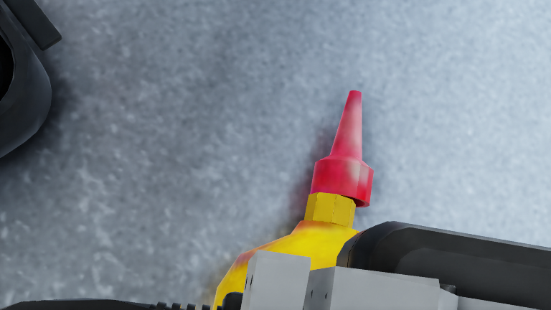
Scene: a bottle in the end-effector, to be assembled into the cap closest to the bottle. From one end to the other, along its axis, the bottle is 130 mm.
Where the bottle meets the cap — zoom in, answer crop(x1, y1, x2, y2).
crop(260, 150, 410, 300)
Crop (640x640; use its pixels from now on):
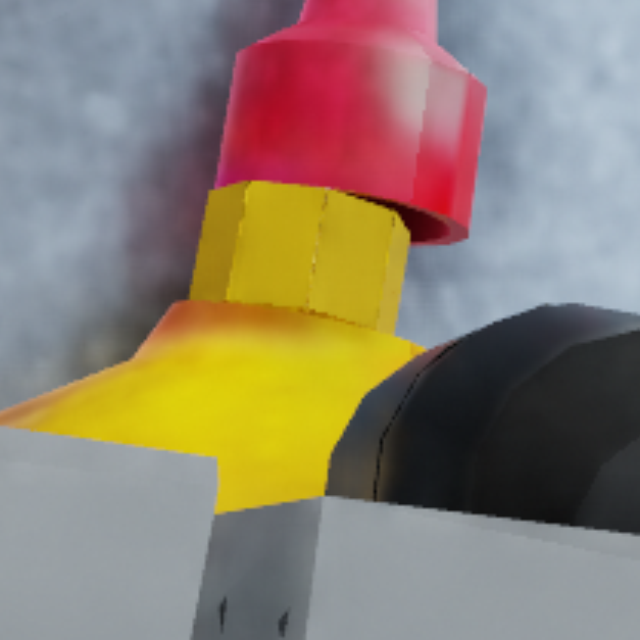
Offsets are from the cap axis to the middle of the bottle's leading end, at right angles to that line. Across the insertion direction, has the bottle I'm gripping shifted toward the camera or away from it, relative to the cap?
It has shifted toward the camera.
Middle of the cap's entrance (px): [341, 213]
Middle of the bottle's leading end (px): [309, 212]
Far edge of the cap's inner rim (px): [337, 233]
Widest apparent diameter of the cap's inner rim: 219 px
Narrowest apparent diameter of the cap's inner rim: 44 px
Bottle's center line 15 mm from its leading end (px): [275, 408]
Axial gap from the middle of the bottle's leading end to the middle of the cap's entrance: 1.6 mm
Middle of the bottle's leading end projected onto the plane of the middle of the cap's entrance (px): [313, 192]
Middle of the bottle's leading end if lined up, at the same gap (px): [338, 233]
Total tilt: 4°
